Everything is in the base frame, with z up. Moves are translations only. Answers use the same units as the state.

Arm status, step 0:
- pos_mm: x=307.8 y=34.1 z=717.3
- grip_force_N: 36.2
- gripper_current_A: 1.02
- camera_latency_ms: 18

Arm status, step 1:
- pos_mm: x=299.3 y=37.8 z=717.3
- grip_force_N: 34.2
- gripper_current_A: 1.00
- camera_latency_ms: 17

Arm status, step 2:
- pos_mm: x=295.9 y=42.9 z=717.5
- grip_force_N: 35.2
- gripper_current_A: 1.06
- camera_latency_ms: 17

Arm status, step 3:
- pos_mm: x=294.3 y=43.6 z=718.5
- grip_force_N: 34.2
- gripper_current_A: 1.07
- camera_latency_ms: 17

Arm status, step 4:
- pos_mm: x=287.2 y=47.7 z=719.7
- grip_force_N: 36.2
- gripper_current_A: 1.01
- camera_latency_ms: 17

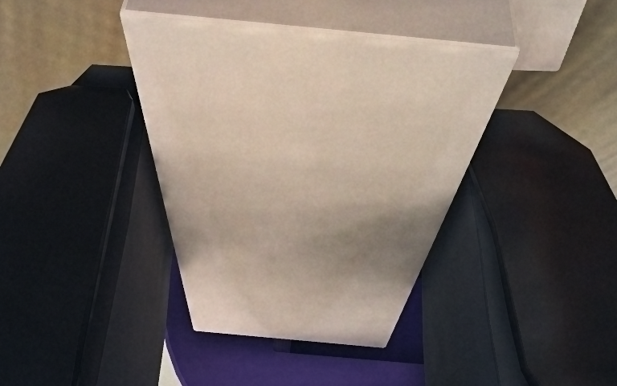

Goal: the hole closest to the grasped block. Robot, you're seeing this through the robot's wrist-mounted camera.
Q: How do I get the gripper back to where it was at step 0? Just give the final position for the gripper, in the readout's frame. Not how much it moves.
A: x=307.8 y=34.1 z=717.3

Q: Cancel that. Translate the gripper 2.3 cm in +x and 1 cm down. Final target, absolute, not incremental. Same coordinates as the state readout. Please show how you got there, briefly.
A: Now at x=287.2 y=47.7 z=719.7
Move by x=23.0 y=0.0 z=-10.0
x: 287.2 + 23.0 = 310.2
y: 47.7 + 0.0 = 47.7
z: 719.7 - 10.0 = 709.7
So: x=310.2 y=47.7 z=709.7
